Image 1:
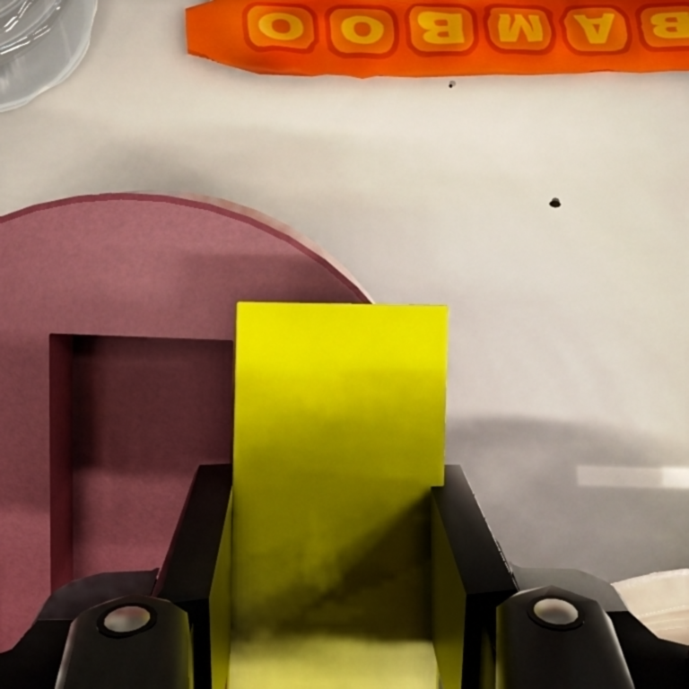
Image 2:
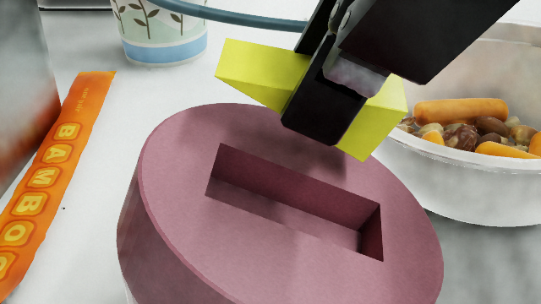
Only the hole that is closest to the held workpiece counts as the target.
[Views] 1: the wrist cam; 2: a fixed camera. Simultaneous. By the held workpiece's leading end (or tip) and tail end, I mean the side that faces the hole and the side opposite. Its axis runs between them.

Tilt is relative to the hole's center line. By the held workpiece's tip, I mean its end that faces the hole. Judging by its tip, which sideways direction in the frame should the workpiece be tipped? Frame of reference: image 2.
Right

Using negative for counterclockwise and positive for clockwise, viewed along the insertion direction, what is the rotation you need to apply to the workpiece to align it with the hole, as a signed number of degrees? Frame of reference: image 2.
+2°

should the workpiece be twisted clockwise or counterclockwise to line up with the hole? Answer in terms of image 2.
clockwise

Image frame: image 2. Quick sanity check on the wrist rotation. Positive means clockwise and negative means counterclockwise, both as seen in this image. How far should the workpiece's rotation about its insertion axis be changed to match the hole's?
2°

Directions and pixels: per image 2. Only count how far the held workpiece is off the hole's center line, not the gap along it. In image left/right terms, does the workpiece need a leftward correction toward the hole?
No

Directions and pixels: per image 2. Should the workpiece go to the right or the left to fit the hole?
It should go to the right.

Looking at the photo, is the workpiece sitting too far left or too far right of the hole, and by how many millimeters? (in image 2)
Too far left, 17.5 mm

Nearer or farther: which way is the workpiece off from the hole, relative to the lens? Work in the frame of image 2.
Farther

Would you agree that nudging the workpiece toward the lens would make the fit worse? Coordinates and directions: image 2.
No
